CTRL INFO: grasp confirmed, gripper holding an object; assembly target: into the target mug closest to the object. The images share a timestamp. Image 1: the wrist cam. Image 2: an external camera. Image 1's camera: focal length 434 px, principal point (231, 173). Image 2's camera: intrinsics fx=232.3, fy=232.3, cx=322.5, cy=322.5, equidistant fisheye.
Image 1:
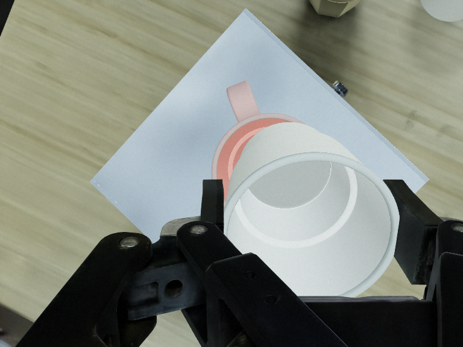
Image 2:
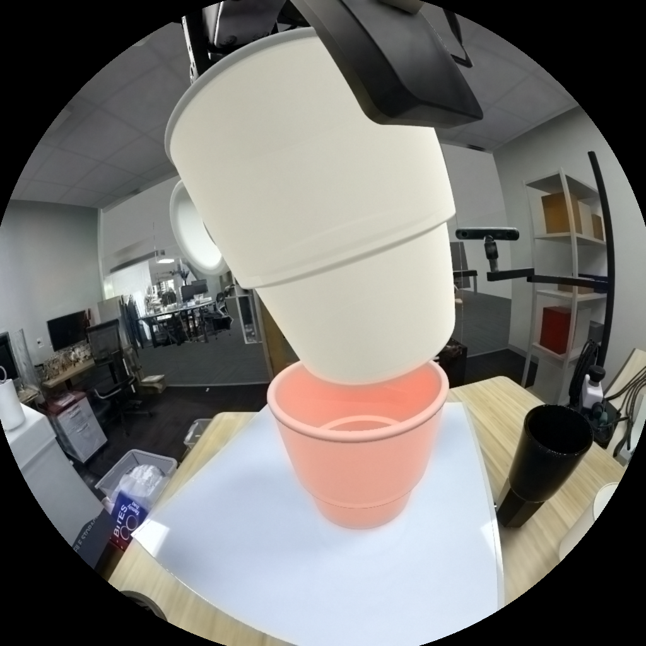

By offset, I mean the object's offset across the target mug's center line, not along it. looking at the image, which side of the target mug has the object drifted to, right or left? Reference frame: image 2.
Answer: right

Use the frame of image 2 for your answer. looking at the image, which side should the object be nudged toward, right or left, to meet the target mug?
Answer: left

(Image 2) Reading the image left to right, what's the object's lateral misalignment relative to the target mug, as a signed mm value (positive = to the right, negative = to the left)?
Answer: +7 mm

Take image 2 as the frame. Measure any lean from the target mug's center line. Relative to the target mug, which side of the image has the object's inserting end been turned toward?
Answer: Right

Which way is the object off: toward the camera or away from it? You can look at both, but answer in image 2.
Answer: Toward the camera, 5 mm.

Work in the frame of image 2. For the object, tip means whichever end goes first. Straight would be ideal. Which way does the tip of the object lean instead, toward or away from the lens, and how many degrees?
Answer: Away from the lens, 15°

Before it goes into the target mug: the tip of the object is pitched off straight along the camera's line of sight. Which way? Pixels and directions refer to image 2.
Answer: Away from the lens

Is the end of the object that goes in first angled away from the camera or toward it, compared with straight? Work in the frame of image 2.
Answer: away
